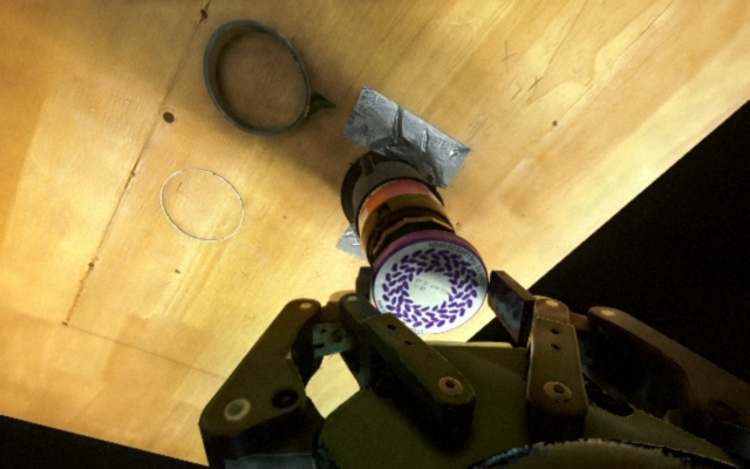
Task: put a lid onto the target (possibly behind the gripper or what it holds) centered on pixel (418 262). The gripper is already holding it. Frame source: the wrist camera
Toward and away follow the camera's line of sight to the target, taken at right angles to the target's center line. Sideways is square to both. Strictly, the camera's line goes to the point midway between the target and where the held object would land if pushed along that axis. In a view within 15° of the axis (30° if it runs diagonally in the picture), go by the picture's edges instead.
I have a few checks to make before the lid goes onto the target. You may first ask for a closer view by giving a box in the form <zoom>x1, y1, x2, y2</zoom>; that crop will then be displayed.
<zoom>360, 150, 570, 360</zoom>
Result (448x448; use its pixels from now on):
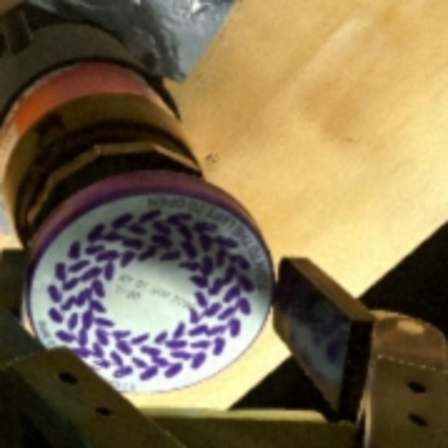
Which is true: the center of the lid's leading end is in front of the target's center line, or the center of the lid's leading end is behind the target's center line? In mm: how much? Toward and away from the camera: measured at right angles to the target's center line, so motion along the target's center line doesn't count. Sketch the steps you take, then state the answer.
Leading end at x=144, y=281, target at x=126, y=240
Gap along the axis ≈ 20.0 mm
Pushed straight on, it lands at x=127, y=242
Its miss has a component of 1.6 px away from the viewer
Scale that way ≈ 2.71 px/mm
Offset = 1.6 / 2.71 = 0.6 mm
Answer: Behind, 0.6 mm
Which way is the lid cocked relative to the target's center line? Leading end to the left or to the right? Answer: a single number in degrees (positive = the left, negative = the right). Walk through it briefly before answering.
Leading end at x=144, y=281
10 mm back along its center line: x=150, y=302
If it were straight, that would be at x=154, y=303
The difference has a component of 3.1 px to the left
At about 3.87 px/mm, that's 3.1 / 3.87 = 0.8 mm
Its tail end leans asin(0.8 / 10) = 5° that way, so its leading end points to the right
Answer: -5
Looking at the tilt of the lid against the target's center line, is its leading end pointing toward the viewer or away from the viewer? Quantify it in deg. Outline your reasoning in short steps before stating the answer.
If it were straight, the lid would be seen about 39° from end-on
It's seen about 35° from end-on
Its tail end leans 39 - 35 = 4° toward the viewer, so its leading end points away from the viewer
Answer: Away, 4°
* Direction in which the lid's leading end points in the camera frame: [0.01, -0.41, 0.91]
